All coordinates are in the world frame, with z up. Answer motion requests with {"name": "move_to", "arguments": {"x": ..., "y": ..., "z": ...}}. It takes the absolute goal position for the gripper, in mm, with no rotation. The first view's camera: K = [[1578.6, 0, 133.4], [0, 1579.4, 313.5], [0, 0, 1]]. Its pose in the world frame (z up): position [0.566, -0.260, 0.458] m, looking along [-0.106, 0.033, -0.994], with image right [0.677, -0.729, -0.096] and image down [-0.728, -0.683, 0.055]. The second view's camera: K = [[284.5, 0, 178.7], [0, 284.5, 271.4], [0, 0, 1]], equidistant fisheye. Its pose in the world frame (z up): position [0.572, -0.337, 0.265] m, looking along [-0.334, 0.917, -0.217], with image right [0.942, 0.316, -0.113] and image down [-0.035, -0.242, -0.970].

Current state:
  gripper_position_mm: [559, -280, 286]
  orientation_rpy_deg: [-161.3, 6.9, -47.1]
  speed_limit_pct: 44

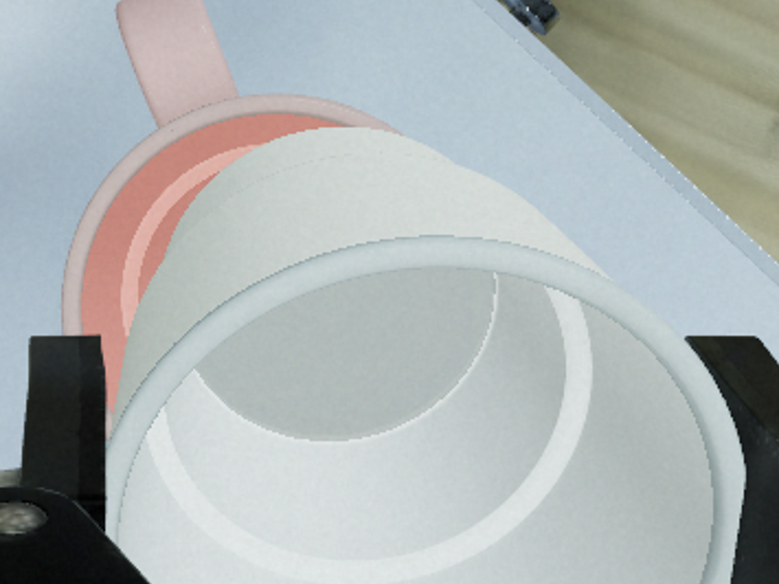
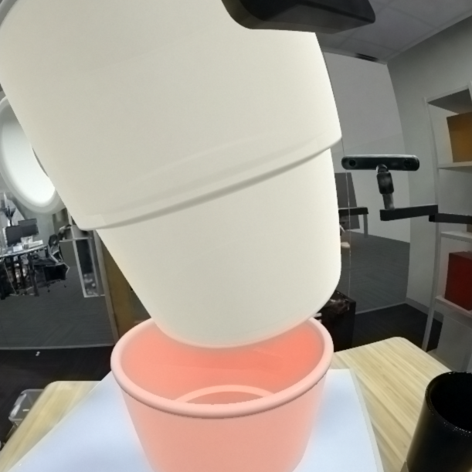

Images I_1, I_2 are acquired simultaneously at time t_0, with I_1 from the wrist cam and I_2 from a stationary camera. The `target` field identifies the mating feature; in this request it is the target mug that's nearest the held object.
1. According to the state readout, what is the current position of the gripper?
[559, -280, 286]
